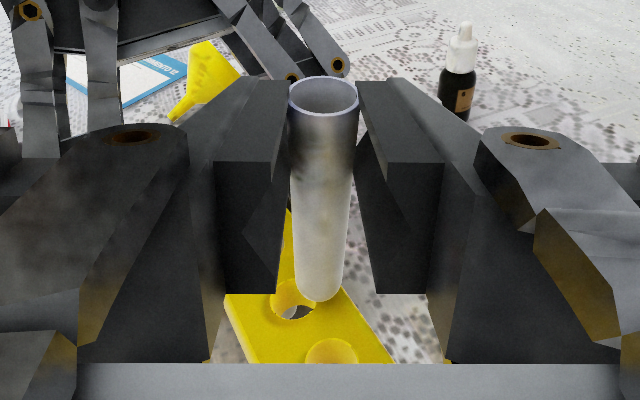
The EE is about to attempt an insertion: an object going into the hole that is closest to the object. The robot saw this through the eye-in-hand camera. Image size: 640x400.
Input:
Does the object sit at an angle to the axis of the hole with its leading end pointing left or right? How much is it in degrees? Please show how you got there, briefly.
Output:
Leading end at (318, 287)
50 mm back along its center line: (321, 180)
If it were straight, that would be at (303, 181)
The difference has a component of 17.4 px right
At about 3.77 px/mm, that's 17.4 / 3.77 = 4.6 mm
Its top leans asin(4.6 / 50) = 5° that way, so its leading end points left
Answer: Left, 5°
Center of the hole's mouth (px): (293, 298)
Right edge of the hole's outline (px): (316, 294)
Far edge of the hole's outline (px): (290, 279)
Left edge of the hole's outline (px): (270, 302)
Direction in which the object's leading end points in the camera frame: [-0.02, 0.71, 0.71]
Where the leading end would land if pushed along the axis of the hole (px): (319, 294)
